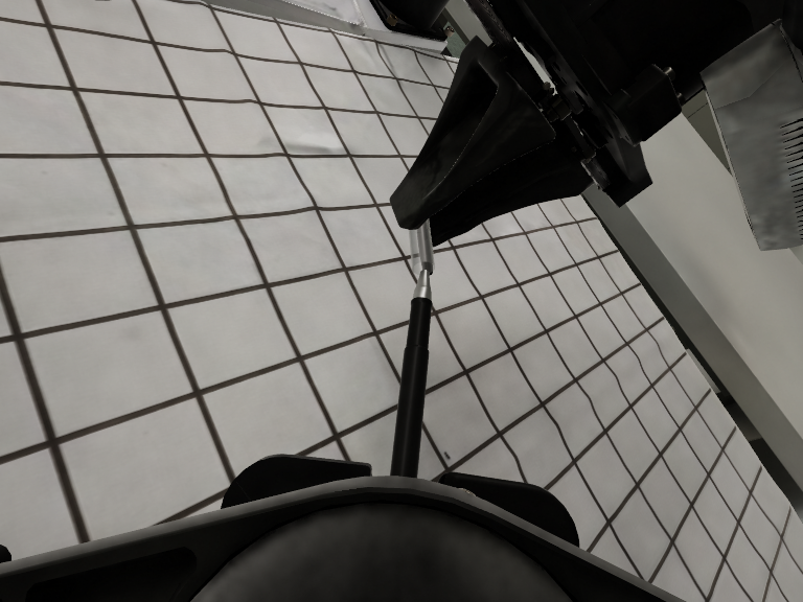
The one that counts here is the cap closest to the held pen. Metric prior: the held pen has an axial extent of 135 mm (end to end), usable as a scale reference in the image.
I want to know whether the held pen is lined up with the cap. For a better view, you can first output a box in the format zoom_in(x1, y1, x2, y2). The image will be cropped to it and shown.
zoom_in(370, 220, 490, 340)
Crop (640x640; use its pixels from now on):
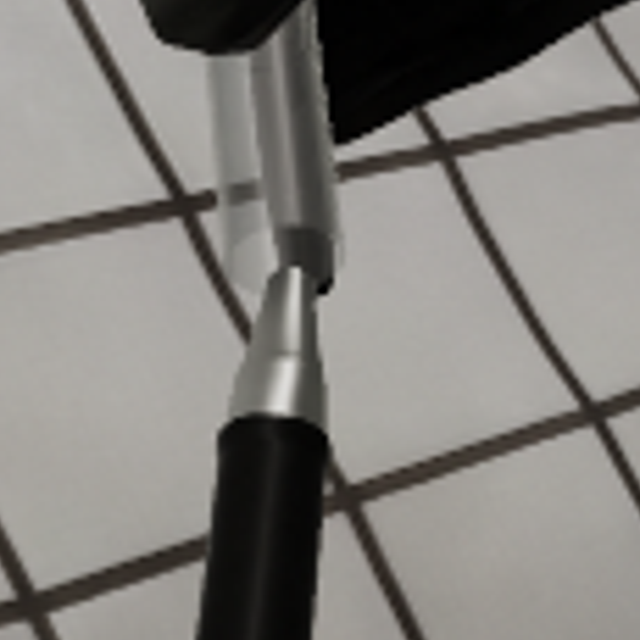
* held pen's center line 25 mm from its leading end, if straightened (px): x=323, y=562
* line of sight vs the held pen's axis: 53 deg
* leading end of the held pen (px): x=291, y=278
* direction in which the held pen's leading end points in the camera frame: [0.11, -0.83, 0.54]
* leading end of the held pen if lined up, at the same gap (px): x=289, y=303
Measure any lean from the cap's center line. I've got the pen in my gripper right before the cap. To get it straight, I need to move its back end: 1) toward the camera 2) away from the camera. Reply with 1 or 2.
2
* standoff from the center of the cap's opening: 4 mm
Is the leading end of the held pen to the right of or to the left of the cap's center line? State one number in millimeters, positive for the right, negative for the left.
0
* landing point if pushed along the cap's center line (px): x=286, y=235
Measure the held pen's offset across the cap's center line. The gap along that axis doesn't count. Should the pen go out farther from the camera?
Yes
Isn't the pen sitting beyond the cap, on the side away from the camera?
No
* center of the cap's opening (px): x=284, y=261
